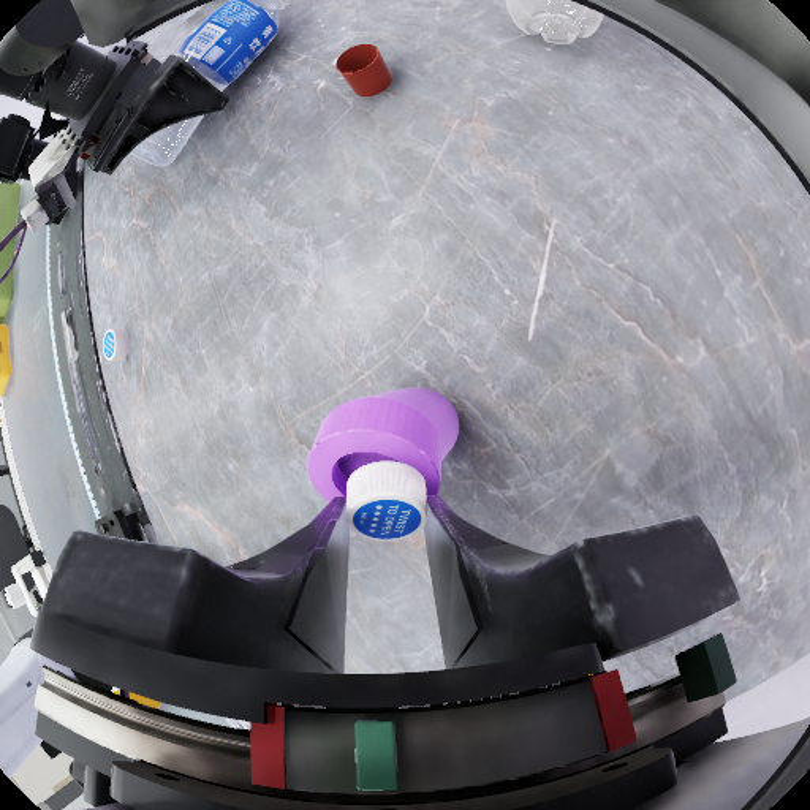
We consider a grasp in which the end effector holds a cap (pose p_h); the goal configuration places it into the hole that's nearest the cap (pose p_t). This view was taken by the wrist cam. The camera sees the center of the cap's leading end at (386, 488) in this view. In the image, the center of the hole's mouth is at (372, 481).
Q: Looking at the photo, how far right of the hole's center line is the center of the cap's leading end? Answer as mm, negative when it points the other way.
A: 5.9

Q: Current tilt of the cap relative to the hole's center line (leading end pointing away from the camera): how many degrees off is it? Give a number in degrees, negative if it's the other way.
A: 2

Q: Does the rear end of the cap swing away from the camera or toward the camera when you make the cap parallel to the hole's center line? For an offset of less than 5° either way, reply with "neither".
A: neither

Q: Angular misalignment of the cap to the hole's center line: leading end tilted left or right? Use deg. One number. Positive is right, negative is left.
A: -9

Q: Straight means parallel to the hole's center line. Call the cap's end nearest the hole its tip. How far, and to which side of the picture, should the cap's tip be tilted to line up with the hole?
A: 9° to the right
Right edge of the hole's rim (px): (412, 489)
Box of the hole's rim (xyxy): [331, 451, 413, 507]
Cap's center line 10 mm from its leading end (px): (386, 508)
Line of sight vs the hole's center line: 50°
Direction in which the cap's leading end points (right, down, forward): [-0.06, -0.60, 0.80]
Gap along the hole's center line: 2.5 mm
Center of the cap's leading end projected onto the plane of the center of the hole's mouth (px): (387, 483)
